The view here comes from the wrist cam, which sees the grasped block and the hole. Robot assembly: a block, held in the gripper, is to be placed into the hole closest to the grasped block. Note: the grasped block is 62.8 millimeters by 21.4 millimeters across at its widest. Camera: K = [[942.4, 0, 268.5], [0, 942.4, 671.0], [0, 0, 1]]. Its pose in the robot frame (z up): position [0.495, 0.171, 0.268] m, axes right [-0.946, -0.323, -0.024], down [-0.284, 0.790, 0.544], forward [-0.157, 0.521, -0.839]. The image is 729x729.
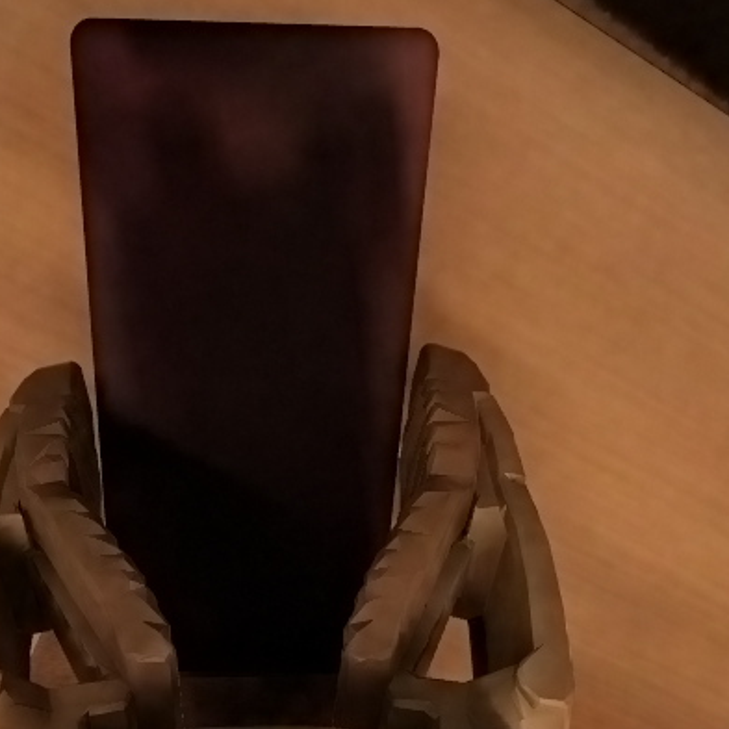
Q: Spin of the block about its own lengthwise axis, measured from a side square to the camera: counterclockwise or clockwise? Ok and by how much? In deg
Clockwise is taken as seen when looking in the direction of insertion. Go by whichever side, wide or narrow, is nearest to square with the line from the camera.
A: 0°
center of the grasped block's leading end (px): [246, 655]
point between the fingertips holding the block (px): [249, 383]
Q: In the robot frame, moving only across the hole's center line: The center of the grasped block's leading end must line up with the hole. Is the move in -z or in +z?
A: -z
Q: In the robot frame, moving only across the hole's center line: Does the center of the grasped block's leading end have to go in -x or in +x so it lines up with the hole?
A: +x
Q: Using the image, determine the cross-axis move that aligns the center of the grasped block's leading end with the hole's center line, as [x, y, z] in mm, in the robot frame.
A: [1.2, 0.4, -4.8]
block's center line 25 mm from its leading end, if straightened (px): [242, 564]
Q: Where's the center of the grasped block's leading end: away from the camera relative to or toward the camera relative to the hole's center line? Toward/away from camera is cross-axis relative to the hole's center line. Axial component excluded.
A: toward
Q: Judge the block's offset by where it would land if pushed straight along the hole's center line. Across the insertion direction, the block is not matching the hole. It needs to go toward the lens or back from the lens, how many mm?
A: Back from the lens, 4.9 mm.
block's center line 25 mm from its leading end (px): [248, 563]
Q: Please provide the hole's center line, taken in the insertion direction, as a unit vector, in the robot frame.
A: [-0.35, 0.94, 0.00]
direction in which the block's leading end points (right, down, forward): [-0.03, 0.84, 0.54]
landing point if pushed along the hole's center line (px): [247, 662]
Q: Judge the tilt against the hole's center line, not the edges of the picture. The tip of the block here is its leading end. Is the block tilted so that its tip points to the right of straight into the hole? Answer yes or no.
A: no
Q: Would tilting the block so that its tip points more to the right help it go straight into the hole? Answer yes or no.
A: yes
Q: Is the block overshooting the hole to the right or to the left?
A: right
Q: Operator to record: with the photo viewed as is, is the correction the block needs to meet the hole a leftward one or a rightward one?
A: Leftward
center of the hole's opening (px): [243, 652]
